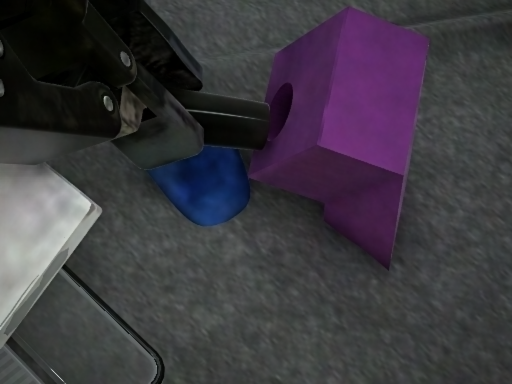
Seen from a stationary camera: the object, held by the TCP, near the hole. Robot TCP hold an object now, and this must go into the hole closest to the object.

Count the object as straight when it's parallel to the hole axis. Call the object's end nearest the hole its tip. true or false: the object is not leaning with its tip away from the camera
true
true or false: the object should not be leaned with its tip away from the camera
false
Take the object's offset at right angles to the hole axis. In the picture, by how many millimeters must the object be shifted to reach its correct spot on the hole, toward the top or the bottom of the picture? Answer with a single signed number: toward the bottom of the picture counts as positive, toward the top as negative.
-5.7 mm
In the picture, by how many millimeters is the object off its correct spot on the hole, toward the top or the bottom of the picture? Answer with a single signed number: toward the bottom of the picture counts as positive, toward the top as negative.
+5.7 mm
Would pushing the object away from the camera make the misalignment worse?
Yes
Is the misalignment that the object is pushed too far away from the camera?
Yes
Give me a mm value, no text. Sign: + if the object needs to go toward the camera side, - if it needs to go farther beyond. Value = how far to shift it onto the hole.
3.1
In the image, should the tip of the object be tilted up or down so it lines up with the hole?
down
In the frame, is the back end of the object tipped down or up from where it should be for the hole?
down
